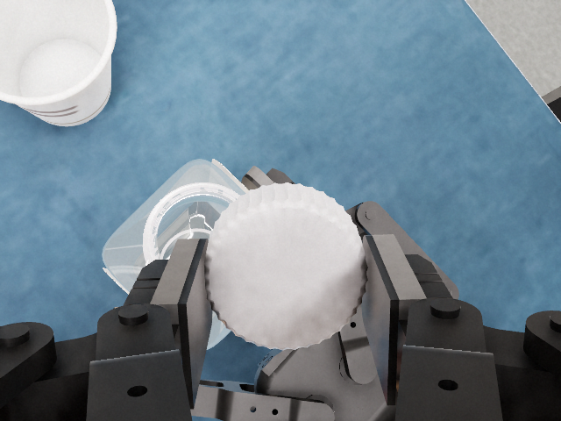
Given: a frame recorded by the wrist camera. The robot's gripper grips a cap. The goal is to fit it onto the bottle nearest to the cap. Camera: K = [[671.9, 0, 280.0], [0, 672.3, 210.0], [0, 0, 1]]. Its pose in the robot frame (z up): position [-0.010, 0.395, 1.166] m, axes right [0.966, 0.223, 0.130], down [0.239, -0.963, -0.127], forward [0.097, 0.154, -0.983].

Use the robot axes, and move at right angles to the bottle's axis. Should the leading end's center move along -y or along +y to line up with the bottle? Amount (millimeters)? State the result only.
+y, 3 mm

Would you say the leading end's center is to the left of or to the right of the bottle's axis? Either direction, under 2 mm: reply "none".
Right

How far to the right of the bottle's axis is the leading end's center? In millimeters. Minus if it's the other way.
18

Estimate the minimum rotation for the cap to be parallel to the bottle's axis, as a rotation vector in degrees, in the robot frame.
[-27, 0, 0]

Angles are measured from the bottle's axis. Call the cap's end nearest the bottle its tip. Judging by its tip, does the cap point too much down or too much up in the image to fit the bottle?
up

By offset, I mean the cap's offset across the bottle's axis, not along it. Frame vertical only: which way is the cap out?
Toward the bottom

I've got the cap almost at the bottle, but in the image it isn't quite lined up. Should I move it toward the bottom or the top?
top

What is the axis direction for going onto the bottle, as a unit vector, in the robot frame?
[0.00, 0.00, -1.00]
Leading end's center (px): (284, 255)
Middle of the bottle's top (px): (204, 237)
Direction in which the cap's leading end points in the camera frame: [-0.01, -0.32, 0.95]
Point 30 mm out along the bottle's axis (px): (206, 227)

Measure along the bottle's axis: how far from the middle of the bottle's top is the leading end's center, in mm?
Hard to tell when looking along the axis: about 35 to 56 mm. A look from the side would settle it.
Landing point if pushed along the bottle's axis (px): (266, 263)
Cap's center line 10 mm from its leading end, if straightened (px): (290, 252)
